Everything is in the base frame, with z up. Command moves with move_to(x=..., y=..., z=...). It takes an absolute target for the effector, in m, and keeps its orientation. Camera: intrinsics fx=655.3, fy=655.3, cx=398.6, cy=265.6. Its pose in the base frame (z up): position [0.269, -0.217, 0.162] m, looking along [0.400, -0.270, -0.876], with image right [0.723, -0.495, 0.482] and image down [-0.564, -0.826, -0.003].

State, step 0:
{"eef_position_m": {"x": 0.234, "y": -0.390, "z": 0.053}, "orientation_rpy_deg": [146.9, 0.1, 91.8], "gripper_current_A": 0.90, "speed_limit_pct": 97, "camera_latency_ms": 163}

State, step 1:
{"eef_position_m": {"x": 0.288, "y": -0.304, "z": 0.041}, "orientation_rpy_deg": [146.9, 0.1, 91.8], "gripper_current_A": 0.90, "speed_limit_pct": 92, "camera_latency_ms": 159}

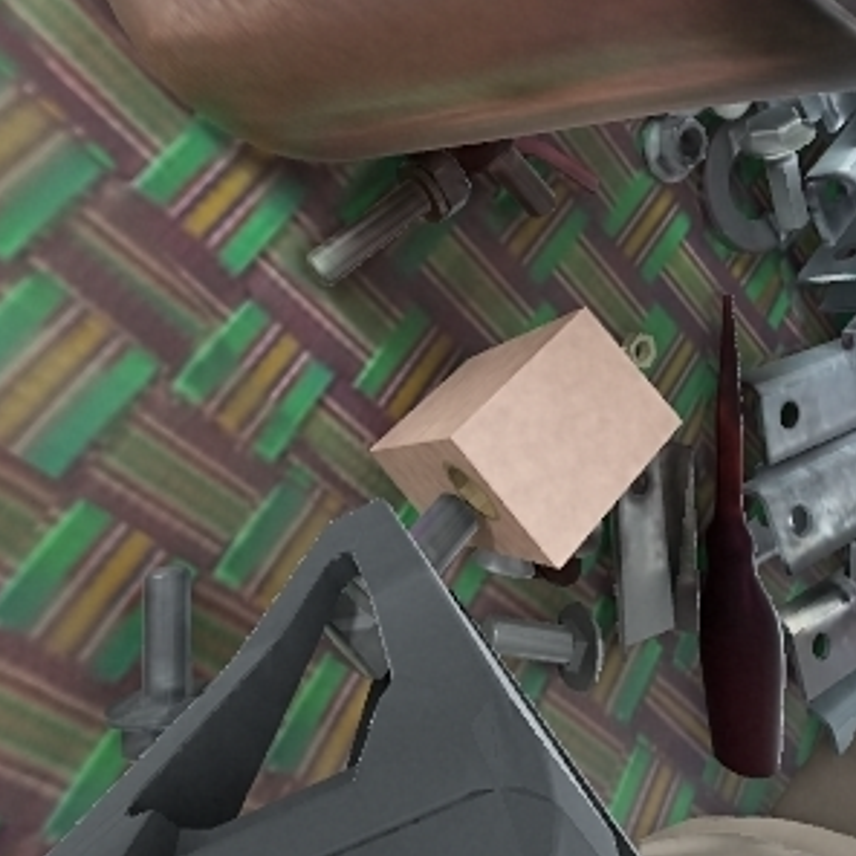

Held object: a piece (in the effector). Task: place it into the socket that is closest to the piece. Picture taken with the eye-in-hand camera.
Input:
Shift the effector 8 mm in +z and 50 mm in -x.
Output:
move_to(x=0.238, y=-0.304, z=0.049)
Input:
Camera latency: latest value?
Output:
159 ms
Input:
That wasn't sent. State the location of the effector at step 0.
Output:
{"x": 0.234, "y": -0.390, "z": 0.053}
